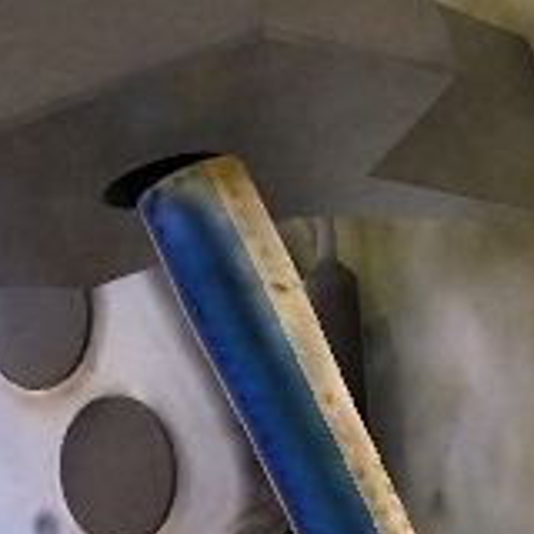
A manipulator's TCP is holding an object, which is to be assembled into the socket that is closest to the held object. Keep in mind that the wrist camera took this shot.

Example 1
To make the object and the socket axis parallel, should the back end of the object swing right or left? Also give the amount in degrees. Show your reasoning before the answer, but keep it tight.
Leading end at x=188, y=183
20 mm back along its center line: x=308, y=435
If it were straight, that would be at x=276, y=445
The difference has a component of 34.0 px right
At about 14.43 px/mm, that's 34.0 / 14.43 = 2.4 mm
Its back end leans asin(2.4 / 20) = 7° that way, so its leading end points left
Answer: Left, 7 deg
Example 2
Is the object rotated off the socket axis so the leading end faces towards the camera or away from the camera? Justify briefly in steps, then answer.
If it were straight, the object would be seen about 71° from end-on
It's seen about 75° from end-on
Its back end leans 75 - 71 = 4° away from the camera, so its leading end points towards the camera
Answer: Towards
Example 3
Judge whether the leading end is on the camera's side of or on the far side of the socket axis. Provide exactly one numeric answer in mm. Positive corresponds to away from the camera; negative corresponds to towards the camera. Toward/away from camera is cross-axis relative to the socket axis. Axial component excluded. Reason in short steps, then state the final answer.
Leading end at x=188, y=183, socket at x=166, y=181
Gap along the axis ≈ 3.1 mm
Pushed straight in, it lands at x=175, y=143
Its miss has a component of 32.7 px towards the camera
Scale that way ≈ 4.56 px/mm
Offset = 32.7 / 4.56 = 7.2 mm
Answer: -7.2
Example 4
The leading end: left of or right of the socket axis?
Right
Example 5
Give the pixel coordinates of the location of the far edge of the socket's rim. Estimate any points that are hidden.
x=173, y=201
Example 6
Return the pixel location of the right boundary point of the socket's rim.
x=231, y=160
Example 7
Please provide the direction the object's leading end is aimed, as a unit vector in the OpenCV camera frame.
[-0.43, -0.89, 0.10]
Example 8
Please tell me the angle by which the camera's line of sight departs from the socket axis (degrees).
71 deg
